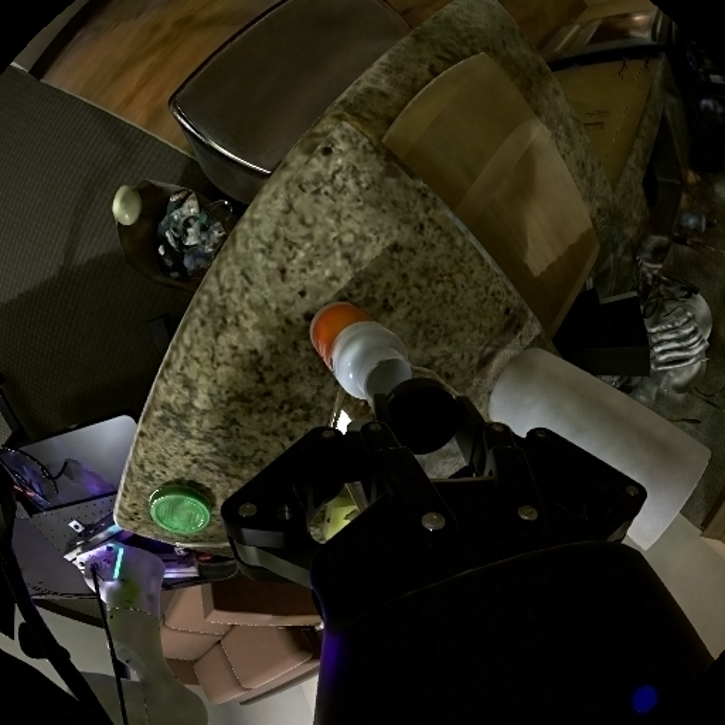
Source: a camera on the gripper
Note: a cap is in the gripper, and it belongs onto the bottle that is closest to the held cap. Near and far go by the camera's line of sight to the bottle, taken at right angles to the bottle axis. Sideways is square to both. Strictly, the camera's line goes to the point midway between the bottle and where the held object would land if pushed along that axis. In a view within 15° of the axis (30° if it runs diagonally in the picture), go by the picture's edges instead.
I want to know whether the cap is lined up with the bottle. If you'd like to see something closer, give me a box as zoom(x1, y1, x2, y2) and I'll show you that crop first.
zoom(330, 310, 480, 460)
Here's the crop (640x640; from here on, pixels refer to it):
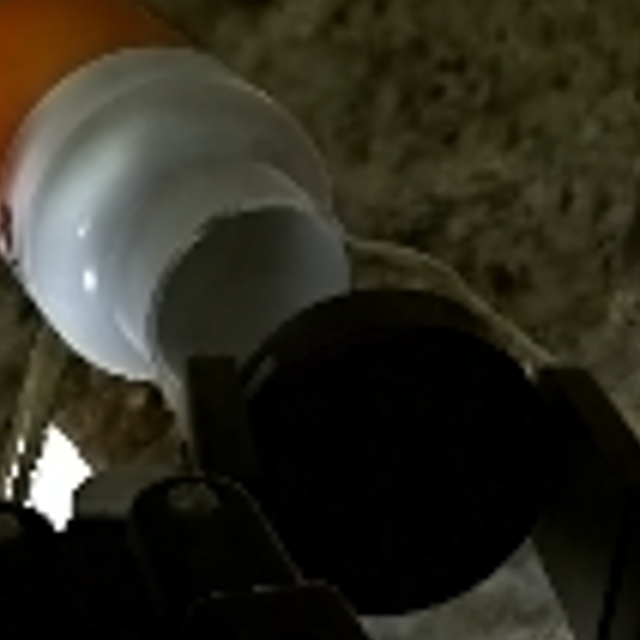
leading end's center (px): (374, 430)
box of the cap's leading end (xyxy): [219, 284, 522, 561]
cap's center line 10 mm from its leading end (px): (390, 466)
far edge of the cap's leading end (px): (458, 528)
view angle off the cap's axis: 29°
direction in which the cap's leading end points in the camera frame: [-0.03, -0.31, 0.95]
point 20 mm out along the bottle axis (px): (323, 373)
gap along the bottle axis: 30.3 mm
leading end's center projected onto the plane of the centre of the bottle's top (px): (267, 321)

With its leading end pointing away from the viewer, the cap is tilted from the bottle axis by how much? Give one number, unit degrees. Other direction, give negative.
19

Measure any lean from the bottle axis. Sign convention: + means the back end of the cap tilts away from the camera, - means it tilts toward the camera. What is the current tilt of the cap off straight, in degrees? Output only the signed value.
-19
